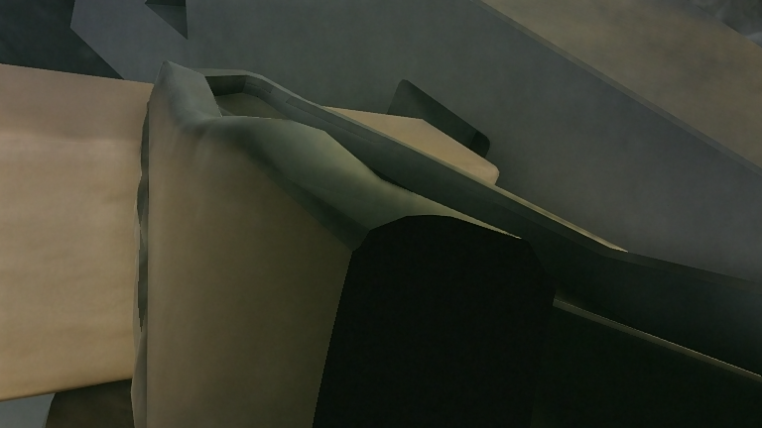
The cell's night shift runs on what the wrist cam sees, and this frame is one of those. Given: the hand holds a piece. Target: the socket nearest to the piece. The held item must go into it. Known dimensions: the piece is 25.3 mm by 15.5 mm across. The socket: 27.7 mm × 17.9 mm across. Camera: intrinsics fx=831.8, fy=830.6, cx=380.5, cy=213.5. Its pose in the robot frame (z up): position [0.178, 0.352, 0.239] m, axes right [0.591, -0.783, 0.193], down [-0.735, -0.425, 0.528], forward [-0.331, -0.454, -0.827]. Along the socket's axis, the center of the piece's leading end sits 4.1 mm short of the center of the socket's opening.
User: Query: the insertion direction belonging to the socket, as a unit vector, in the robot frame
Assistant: [0.24, -0.81, -0.54]

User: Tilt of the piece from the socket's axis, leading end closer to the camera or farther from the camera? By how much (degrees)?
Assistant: farther, 1°

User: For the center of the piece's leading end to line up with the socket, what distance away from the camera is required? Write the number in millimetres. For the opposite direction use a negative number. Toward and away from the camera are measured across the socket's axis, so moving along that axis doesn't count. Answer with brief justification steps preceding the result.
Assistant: Leading end at (425, 224), socket at (408, 191)
Gap along the axis ≈ 4.1 mm
Pushed straight in, it lands at (443, 221)
Its miss has a component of 28.6 px closer to the camera
Scale that way ≈ 5.41 px/mm
Offset = 28.6 / 5.41 = 5.3 mm
=> +5.3

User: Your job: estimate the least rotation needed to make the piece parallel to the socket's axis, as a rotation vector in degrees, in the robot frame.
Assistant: [4, -2, 5]

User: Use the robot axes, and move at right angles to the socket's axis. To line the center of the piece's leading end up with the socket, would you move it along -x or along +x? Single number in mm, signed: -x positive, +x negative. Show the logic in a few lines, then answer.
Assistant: Move down in the image ≈ -5.0 mm, along [-0.62, -0.56, 0.55]
Move farther from the camera ≈ 5.3 mm, along [-0.75, 0.20, -0.63]
x: -5.0 × -0.62 + 5.3 × -0.75 = -0.9 mm
=> +0.9

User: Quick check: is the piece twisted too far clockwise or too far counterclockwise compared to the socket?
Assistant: counterclockwise

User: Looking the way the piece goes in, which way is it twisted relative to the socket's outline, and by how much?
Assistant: Counterclockwise, 4°

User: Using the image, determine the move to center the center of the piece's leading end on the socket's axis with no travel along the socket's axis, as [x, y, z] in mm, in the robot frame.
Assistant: [-0.8, 3.9, -6.1]

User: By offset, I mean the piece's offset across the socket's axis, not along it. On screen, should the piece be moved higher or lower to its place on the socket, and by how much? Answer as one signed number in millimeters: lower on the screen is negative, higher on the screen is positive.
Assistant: +5.0 mm

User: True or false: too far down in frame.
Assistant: True
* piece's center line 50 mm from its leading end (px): (82, 231)
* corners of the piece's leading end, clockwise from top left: (422, 116), (505, 169), (427, 333), (356, 272)
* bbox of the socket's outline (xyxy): [338, 76, 492, 303]
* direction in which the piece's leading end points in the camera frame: [0.67, 0.00, 0.74]
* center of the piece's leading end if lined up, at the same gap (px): (390, 194)
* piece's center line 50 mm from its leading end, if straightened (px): (84, 295)
